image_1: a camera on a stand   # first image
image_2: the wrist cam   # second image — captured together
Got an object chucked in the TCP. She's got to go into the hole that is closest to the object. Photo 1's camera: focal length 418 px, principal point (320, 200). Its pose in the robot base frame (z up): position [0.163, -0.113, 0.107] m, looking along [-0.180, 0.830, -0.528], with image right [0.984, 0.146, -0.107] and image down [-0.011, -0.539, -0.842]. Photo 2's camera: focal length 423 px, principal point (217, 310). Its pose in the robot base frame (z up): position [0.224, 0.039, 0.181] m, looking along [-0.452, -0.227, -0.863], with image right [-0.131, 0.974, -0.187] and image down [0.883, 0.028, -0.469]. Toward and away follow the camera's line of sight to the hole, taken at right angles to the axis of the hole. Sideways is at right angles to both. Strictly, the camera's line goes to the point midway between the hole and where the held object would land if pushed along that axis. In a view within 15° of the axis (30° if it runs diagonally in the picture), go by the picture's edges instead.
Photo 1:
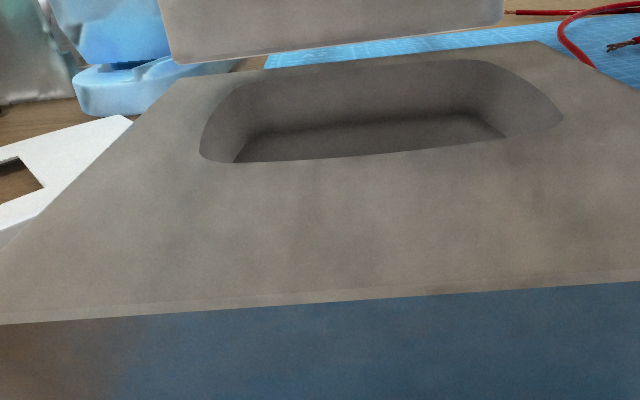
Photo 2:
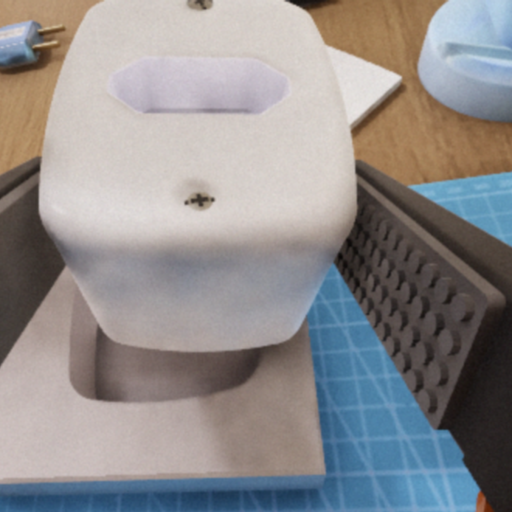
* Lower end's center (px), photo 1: (333, 46)
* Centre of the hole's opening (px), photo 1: (366, 100)
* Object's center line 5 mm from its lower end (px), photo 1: (331, 26)
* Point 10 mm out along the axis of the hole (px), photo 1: (364, 60)
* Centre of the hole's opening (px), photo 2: (165, 277)
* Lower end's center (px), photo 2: (201, 233)
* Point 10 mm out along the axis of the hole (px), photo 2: (155, 260)
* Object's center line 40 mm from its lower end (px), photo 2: (200, 115)
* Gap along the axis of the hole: 11.0 mm
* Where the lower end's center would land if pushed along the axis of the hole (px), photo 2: (208, 254)
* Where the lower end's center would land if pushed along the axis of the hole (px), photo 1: (337, 86)
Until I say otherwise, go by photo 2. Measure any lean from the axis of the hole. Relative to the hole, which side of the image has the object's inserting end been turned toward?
Left
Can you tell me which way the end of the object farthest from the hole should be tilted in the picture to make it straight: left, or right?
Left
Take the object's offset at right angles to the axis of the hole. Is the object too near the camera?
No
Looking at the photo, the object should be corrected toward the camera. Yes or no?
Yes
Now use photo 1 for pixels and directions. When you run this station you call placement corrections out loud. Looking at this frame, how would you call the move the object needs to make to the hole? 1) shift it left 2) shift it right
2
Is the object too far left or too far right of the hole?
left
